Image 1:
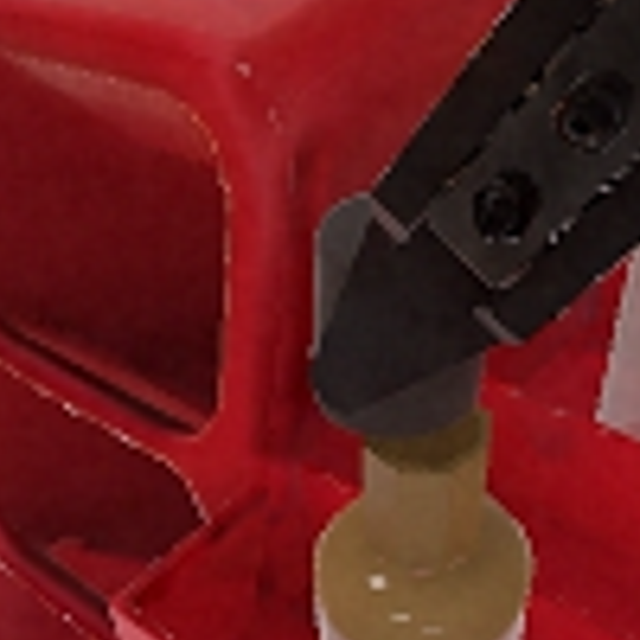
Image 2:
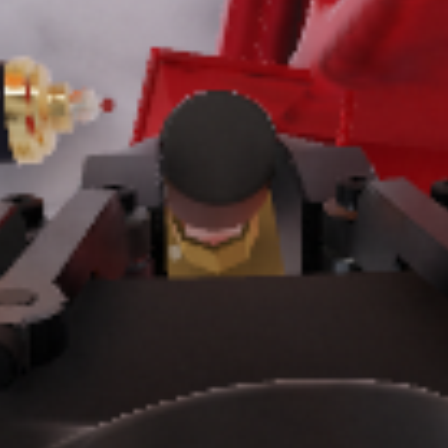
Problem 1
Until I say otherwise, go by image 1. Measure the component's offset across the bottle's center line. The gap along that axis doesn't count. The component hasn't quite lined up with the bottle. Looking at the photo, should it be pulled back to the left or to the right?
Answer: It should be pulled back to the right.
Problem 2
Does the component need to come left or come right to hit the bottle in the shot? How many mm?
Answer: Right, 4 mm
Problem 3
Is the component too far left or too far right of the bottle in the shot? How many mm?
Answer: Left, 4 mm
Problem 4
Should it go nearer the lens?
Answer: Yes
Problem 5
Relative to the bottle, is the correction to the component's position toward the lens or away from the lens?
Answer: Toward the lens
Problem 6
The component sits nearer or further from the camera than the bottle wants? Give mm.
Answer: Further, 3 mm.
